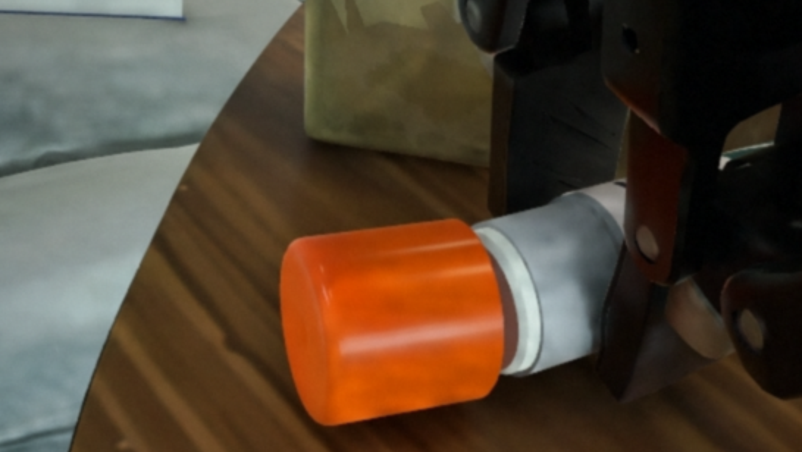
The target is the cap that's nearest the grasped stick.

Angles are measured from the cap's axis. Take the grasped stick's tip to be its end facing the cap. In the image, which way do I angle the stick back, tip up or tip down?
Tip up
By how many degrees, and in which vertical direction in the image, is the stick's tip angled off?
7° down
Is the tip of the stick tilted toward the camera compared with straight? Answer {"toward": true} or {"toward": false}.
{"toward": true}
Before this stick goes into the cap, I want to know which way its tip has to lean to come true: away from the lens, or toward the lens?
Away from the lens
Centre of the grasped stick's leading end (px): (480, 305)
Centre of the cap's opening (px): (464, 308)
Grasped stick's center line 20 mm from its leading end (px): (587, 273)
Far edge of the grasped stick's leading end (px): (449, 311)
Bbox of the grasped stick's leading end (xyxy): [444, 233, 521, 376]
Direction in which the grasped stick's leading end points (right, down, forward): [-0.86, 0.25, -0.44]
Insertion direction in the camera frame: [-0.91, 0.14, -0.38]
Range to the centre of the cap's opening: 16.0 cm
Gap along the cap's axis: 2.6 mm
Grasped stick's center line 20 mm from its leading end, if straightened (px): (595, 287)
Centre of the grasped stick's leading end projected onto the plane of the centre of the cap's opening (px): (465, 308)
